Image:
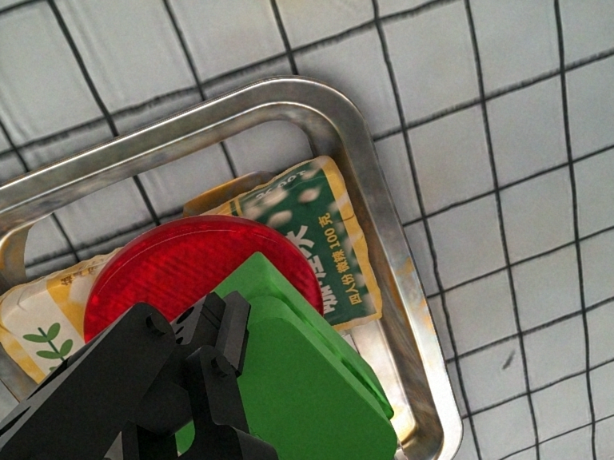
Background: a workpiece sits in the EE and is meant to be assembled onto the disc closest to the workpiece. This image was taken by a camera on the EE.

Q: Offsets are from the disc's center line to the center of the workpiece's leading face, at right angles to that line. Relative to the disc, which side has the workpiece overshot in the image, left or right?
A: Right
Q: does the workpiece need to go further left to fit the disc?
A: yes
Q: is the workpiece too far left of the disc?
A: no
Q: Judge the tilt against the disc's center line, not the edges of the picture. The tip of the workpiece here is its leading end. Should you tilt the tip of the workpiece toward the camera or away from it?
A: toward
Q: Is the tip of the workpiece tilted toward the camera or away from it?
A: away
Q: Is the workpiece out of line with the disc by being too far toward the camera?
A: Yes
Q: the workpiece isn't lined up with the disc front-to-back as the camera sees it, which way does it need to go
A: back, away from the camera
